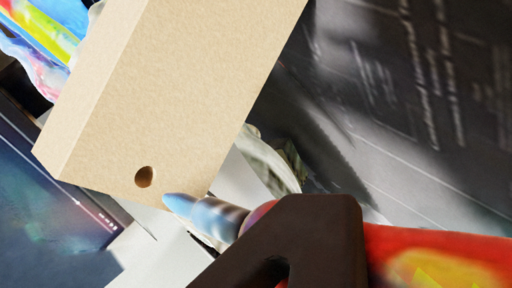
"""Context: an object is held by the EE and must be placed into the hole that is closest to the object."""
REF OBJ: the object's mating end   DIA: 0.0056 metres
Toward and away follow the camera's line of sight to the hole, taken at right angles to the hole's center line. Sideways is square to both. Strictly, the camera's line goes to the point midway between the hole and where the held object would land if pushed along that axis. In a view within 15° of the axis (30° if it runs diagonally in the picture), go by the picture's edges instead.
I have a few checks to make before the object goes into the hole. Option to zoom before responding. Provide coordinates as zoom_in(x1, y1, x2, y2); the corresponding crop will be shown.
zoom_in(50, 108, 230, 288)
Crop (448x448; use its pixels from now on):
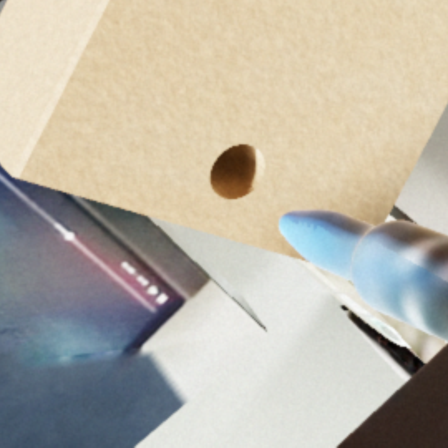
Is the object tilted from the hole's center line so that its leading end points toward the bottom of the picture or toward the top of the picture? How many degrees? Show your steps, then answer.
Leading end at (284, 221)
10 mm back along its center line: (348, 247)
If it were straight, that would be at (338, 267)
The difference has a component of 22.2 px toward the top of the picture
At about 11.04 px/mm, that's 22.2 / 11.04 = 2.0 mm
Its rear end leans asin(2.0 / 10) = 12° that way, so its leading end points toward the bottom of the picture
So: 12° down
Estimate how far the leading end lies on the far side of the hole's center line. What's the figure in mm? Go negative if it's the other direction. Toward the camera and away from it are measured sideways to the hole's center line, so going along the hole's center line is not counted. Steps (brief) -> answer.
Leading end at (284, 221), hole at (237, 172)
Gap along the axis ≈ 15.4 mm
Pushed straight in, it lands at (213, 159)
Its miss has a component of 26.9 px to the near side
Scale that way ≈ 7.61 px/mm
Offset = 26.9 / 7.61 = 3.5 mm
So: -3.5
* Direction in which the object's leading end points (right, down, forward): [-0.70, -0.17, 0.70]
